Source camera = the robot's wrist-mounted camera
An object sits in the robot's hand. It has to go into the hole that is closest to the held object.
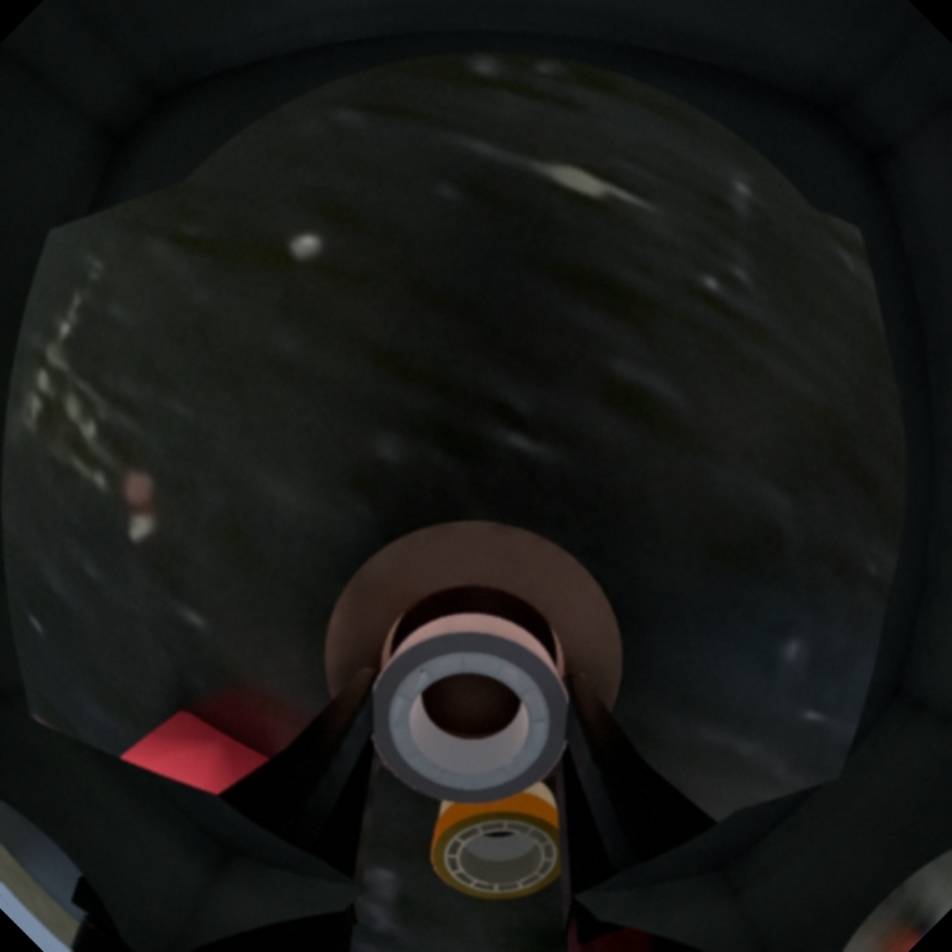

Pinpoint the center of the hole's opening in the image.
(472, 673)
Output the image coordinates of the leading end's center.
(471, 696)
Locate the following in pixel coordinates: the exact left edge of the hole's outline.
(381, 663)
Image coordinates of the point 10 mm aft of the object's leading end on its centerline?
(469, 712)
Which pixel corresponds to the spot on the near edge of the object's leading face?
(479, 613)
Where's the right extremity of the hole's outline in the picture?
(563, 679)
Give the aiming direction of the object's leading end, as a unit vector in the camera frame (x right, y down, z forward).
[0.02, 0.11, 0.99]
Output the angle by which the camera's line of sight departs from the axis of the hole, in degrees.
19.8
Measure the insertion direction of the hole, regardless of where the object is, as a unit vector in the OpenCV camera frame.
[0.02, 0.10, 0.99]
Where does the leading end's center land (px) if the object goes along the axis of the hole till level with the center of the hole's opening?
(471, 695)
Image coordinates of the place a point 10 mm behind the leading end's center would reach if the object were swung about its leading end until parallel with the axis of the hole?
(469, 712)
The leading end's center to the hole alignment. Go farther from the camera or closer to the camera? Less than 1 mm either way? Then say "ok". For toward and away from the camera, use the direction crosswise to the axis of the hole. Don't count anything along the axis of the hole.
Closer
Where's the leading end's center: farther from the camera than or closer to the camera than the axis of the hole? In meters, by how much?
0.0061 m farther
